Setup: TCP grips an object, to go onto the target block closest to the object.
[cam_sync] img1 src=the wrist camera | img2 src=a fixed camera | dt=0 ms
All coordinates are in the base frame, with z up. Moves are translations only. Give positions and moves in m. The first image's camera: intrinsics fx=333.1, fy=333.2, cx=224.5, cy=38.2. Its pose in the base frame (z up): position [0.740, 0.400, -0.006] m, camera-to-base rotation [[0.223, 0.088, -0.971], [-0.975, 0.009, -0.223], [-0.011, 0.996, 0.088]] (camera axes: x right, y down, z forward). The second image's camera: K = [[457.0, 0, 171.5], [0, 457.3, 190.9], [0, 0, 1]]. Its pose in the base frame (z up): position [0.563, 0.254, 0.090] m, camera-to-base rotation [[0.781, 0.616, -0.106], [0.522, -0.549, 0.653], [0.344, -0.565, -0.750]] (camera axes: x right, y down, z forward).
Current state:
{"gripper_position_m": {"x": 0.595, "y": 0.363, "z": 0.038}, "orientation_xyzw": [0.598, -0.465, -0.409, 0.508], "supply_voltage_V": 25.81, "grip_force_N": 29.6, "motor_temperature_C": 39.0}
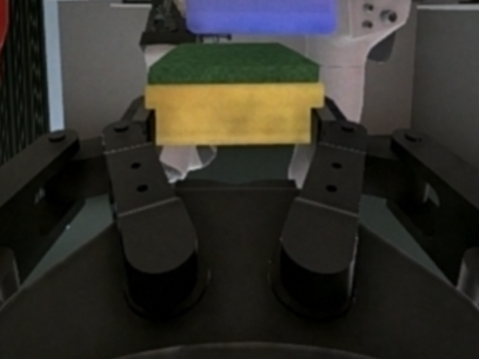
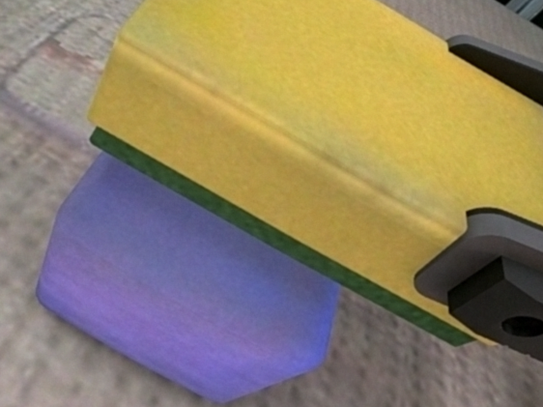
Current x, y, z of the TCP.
{"x": 0.595, "y": 0.363, "z": 0.038}
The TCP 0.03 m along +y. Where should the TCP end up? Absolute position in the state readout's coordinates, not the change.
{"x": 0.595, "y": 0.393, "z": 0.038}
